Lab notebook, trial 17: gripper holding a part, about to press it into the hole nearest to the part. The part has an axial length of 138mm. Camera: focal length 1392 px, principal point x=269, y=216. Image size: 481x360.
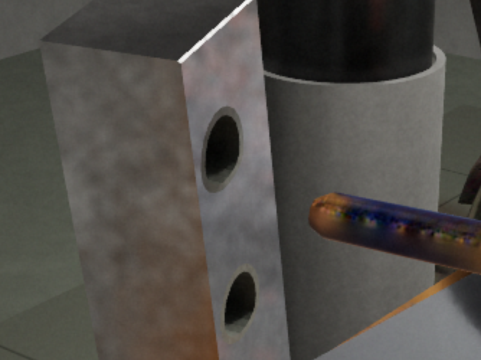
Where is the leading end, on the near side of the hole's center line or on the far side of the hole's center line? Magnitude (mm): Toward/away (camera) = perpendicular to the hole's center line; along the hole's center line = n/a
far side, 6.0 mm
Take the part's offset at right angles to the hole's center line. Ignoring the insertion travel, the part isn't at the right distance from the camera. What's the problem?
It's too far from the camera.
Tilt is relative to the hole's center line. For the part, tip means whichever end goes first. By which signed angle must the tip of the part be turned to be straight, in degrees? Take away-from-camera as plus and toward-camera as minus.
-3°
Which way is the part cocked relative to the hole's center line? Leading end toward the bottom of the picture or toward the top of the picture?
up
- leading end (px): x=315, y=213
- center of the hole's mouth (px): x=222, y=151
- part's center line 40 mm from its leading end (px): x=473, y=248
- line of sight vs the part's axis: 65 degrees
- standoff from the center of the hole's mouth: 24.3 mm
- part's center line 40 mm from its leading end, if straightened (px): x=476, y=243
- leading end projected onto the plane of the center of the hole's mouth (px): x=225, y=196
